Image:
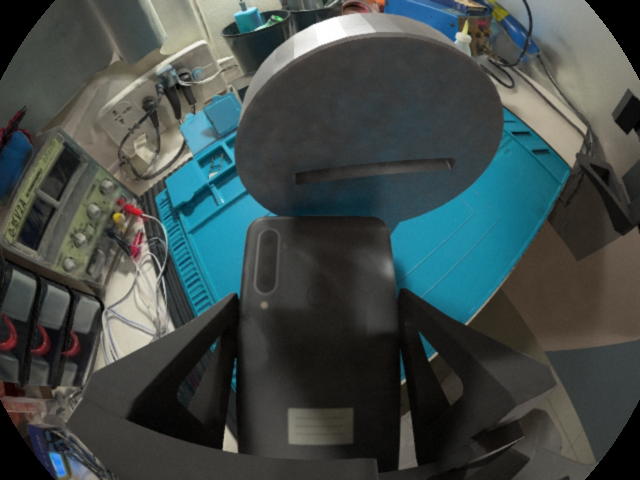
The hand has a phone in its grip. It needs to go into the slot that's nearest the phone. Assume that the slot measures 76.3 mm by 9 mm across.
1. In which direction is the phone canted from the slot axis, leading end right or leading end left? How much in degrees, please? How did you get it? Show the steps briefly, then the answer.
Leading end at (318, 217)
50 mm back along its center line: (318, 312)
If it were straight, that would be at (327, 312)
The difference has a component of 8.6 px left
At about 2.13 px/mm, that's 8.6 / 2.13 = 4.0 mm
Its tail end leans asin(4.0 / 50) = 5° that way, so its leading end points right
So: 5° right
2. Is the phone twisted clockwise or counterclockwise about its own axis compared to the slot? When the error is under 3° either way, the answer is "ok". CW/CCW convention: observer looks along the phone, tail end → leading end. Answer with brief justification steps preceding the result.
Across its leading end, its midline runs from (257, 218) to (378, 218)
Matched to the slot, that would run from (259, 221) to (380, 214)
So it's rolled about 7° clockwise
So: clockwise
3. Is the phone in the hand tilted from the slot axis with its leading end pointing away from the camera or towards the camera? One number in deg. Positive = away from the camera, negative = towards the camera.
1
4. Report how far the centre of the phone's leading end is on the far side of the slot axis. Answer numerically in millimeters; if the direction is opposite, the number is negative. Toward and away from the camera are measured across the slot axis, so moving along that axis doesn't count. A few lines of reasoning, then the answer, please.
Leading end at (318, 217), slot at (379, 168)
Gap along the axis ≈ 4.5 mm
Pushed straight in, it lands at (317, 210)
Its miss has a component of 31.1 px away from the camera
Scale that way ≈ 1.14 px/mm
Offset = 31.1 / 1.14 = 27.3 mm
So: 27.3
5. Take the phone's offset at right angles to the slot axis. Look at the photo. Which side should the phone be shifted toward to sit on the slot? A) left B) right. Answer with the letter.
B
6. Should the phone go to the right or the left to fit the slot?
It should go to the right.
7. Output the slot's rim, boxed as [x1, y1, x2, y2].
[291, 157, 457, 185]
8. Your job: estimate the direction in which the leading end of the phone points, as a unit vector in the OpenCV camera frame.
[0.00, -0.91, 0.40]
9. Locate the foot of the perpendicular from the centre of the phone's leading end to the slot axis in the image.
(381, 176)
